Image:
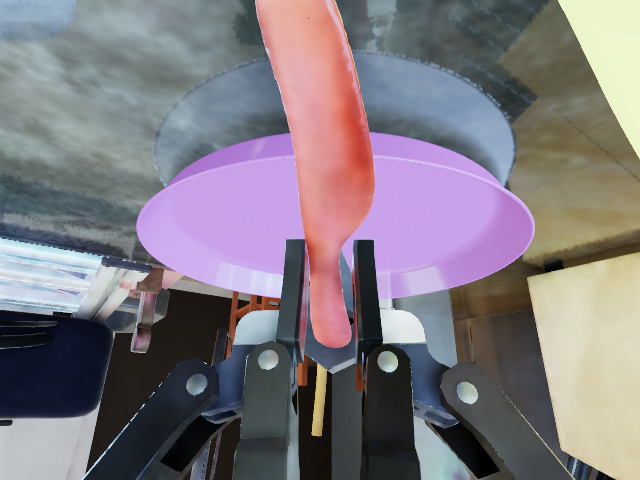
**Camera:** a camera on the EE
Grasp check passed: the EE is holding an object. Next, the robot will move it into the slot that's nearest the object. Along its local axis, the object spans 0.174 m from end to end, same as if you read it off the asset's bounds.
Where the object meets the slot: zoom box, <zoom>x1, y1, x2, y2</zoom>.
<zoom>270, 280, 410, 420</zoom>
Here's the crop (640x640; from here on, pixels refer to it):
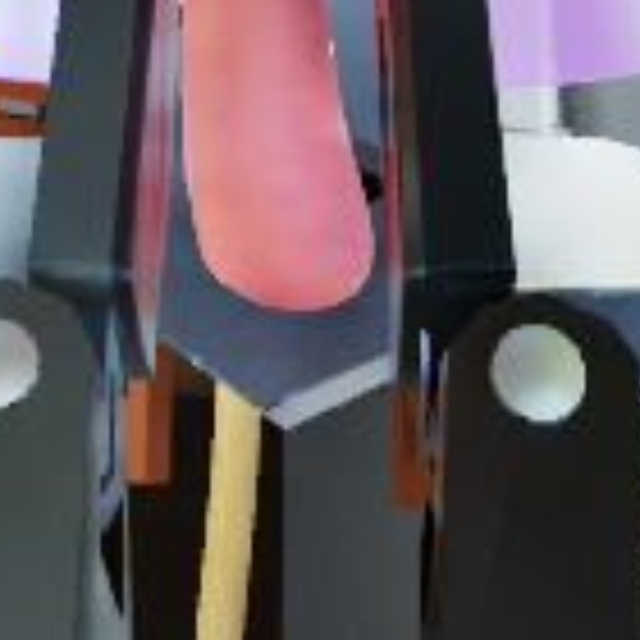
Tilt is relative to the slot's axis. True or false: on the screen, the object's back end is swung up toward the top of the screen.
True
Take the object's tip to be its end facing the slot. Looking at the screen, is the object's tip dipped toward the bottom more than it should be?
Yes
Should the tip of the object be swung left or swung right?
It should be swung right.
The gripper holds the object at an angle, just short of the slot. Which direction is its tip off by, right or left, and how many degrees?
Left, 4 degrees
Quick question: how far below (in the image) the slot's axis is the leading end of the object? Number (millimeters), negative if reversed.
16
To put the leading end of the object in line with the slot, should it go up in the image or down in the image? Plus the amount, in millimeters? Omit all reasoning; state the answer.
up, 16 mm
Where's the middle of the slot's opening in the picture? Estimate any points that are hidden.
[283, 167]
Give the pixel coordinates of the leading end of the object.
[288, 301]
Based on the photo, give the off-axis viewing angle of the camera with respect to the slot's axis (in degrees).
12°
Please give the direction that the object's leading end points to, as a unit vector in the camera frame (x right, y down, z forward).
[0.04, 0.60, 0.80]
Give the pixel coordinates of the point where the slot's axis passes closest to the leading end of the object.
[283, 166]
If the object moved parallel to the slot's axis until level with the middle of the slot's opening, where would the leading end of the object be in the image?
[289, 302]
